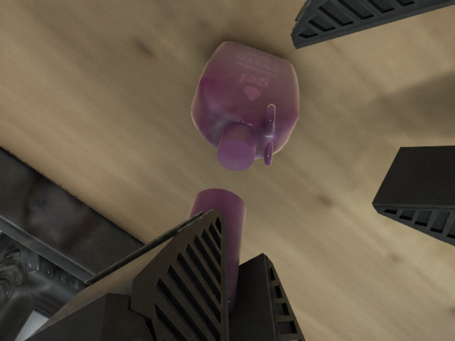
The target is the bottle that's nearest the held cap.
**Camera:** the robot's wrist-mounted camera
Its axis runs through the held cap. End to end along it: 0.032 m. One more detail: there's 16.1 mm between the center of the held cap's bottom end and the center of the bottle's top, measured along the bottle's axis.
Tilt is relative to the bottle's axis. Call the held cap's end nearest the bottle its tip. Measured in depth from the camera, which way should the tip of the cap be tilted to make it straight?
Away from the camera
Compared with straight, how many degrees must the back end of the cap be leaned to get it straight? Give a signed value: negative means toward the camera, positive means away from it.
-9.0°
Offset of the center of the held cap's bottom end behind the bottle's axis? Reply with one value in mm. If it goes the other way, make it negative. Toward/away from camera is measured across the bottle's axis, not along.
6.3
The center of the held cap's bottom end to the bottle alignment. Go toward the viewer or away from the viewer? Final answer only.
Toward
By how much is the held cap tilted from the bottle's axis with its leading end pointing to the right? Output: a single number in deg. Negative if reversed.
0.5
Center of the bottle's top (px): [235, 155]
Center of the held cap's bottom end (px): [220, 204]
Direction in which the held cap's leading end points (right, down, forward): [0.16, -0.71, 0.68]
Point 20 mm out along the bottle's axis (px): [226, 198]
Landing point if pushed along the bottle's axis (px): [227, 170]
